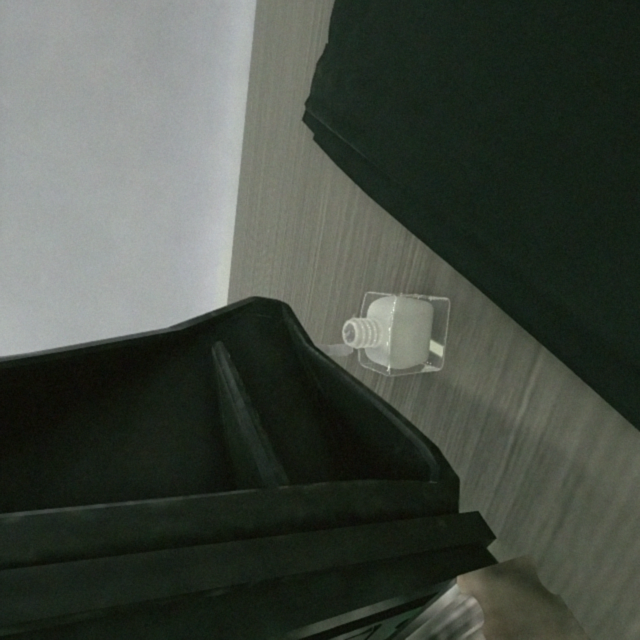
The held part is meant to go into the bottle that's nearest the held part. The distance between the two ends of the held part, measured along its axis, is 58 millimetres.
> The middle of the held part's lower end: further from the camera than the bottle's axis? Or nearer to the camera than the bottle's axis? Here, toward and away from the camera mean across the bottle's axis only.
Nearer
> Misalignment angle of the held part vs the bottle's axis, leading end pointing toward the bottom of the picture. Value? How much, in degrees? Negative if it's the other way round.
+1.3
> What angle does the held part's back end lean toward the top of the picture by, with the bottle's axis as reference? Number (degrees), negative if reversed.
+1.3
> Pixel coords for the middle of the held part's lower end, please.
(351, 349)
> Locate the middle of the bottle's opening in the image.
(349, 333)
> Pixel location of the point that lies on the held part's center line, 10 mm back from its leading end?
(329, 350)
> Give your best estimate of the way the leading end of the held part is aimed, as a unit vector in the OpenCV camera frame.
[0.82, 0.03, 0.57]
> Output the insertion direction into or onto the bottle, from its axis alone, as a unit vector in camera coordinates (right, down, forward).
[0.87, 0.00, 0.50]
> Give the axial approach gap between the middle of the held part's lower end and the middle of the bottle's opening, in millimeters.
1
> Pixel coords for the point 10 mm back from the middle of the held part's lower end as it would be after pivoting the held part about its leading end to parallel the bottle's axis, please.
(328, 350)
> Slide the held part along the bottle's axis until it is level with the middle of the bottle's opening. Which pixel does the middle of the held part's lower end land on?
(352, 349)
